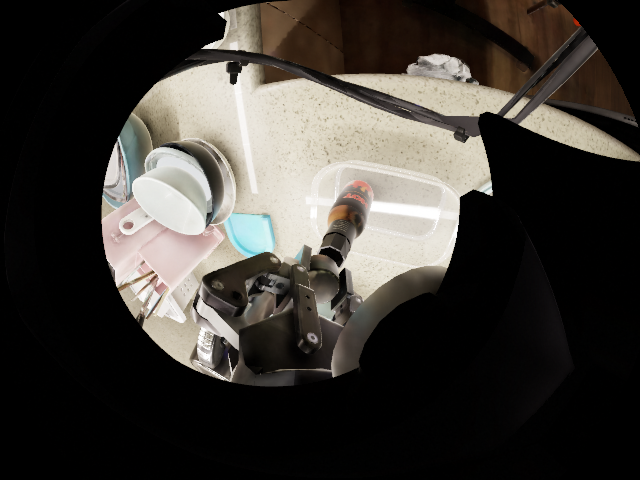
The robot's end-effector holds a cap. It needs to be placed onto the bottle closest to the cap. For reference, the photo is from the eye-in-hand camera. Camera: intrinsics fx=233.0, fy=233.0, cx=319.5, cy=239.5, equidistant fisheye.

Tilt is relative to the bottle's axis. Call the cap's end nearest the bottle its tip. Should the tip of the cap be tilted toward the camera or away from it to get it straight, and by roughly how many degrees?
Toward the camera, 18.4°
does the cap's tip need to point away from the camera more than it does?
no
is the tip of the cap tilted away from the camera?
yes
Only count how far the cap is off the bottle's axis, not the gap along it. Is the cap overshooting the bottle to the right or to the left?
left
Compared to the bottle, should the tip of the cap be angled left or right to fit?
Right.
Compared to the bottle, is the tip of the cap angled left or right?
Left.
